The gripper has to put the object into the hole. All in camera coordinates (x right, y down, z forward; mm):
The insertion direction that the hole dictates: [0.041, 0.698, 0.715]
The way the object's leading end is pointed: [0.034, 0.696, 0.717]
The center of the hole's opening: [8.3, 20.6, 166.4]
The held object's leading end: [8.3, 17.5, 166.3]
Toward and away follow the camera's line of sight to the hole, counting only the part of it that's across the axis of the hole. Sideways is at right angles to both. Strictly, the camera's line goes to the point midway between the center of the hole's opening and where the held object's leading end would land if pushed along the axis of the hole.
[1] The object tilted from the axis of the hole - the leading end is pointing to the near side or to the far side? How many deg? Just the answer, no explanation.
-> 0°

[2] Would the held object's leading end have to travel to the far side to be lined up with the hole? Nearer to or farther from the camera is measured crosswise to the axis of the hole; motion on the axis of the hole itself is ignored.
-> No

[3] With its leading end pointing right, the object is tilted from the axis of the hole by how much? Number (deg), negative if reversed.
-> 0
